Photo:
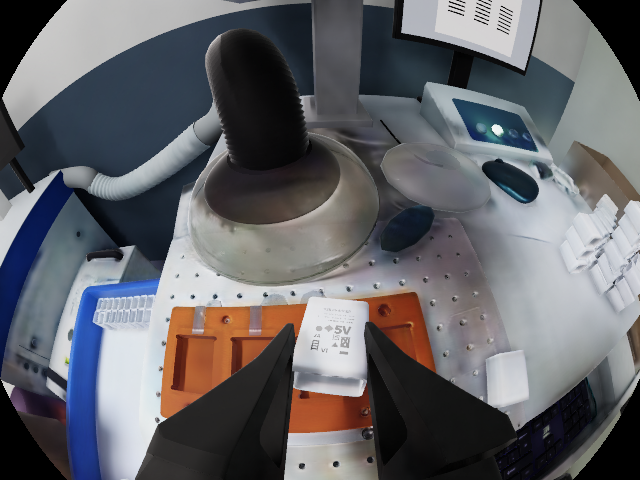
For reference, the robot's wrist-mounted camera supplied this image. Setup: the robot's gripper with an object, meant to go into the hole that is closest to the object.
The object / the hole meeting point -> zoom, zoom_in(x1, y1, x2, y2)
zoom_in(260, 270, 420, 430)
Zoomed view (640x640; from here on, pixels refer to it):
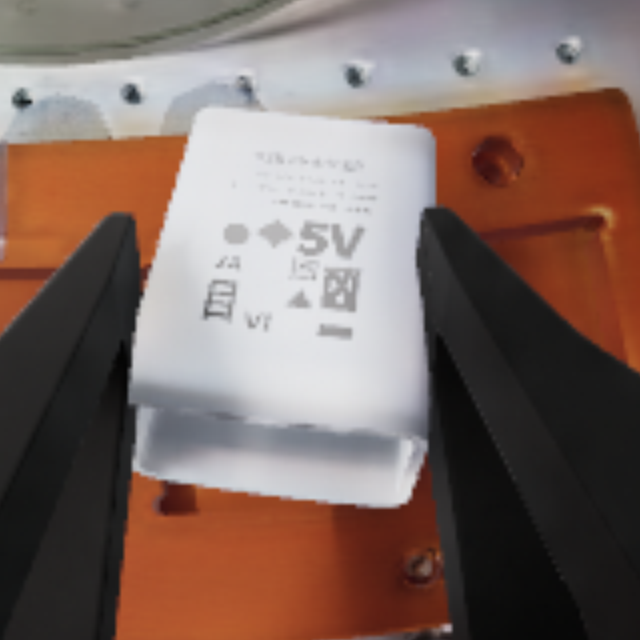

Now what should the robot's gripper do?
Swing the object's back end 19° down in the image, pivoting on its lower end. Turn it 13° counterclockwise, as seen from its back end. Move the object 5 mm left. Then guide it straight in.

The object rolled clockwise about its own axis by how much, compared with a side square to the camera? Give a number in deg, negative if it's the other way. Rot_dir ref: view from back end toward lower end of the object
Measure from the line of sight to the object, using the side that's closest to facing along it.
+5

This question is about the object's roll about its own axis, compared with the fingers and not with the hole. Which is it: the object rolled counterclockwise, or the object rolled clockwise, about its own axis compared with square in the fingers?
clockwise
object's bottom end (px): (290, 342)
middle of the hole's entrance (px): (255, 381)
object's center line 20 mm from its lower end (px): (294, 262)
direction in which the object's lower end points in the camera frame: [0.02, 0.84, 0.55]

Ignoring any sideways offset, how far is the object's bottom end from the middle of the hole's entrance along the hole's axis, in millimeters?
Unclear when looking along the axis: probably 30 to 49 mm. A side view would settle it.
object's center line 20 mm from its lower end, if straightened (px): (296, 314)
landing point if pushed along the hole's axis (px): (283, 381)
